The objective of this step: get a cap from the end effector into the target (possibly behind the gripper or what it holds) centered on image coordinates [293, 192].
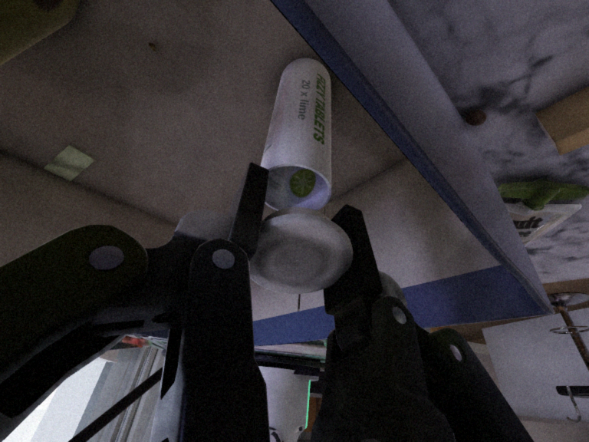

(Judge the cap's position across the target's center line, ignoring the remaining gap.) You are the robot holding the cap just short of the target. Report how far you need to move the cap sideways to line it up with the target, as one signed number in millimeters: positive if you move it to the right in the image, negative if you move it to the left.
-2.7 mm

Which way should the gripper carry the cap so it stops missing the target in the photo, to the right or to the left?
It should carry it to the left.

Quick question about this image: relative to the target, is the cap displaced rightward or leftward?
It's displaced rightward.

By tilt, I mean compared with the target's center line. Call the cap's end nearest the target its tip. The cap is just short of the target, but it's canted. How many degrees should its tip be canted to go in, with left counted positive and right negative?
-5°

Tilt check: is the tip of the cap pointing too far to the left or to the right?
left

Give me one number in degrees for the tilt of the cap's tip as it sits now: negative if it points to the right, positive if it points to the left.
+5°

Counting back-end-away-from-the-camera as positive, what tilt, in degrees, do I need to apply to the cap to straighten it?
16 degrees
